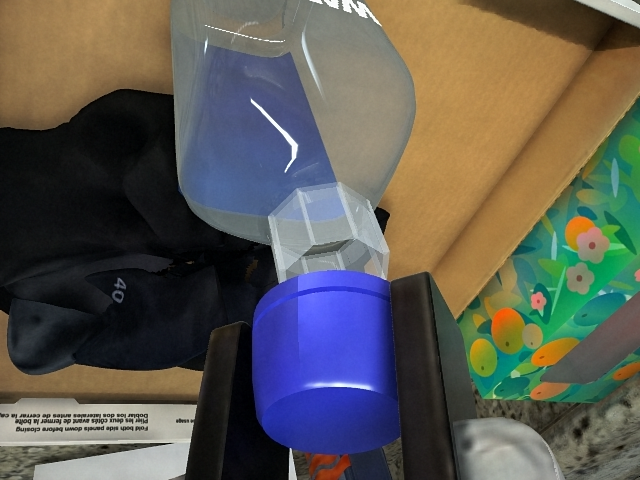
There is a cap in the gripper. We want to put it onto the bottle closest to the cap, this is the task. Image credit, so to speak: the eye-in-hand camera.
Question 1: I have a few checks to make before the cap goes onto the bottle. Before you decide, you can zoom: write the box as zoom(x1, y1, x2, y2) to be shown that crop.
zoom(180, 180, 480, 480)
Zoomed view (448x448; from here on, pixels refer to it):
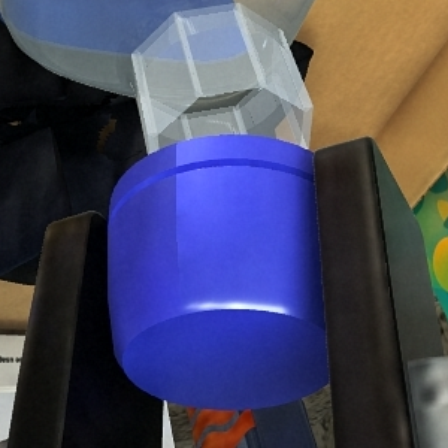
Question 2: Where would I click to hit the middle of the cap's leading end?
(230, 207)
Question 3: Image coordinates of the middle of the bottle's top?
(231, 142)
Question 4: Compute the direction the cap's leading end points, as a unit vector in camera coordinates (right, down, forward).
[0.00, -0.72, 0.69]
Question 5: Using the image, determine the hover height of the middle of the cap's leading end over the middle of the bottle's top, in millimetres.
14.2 mm
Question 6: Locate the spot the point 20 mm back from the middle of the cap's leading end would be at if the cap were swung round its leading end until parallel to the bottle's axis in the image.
(268, 346)
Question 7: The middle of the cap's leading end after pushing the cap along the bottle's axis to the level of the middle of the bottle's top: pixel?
(208, 129)
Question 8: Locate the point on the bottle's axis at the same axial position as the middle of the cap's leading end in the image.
(254, 220)
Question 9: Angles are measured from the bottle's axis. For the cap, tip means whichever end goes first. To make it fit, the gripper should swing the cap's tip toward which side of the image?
Left
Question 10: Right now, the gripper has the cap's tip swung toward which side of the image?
Right
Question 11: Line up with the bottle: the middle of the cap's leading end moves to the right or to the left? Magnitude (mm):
right, 2.6 mm
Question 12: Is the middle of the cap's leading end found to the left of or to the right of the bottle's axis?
left
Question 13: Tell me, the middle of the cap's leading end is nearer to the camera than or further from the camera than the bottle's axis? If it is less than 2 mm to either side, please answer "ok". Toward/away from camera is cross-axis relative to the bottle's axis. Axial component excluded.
nearer
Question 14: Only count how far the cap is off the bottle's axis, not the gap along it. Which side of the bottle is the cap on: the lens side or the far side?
the lens side
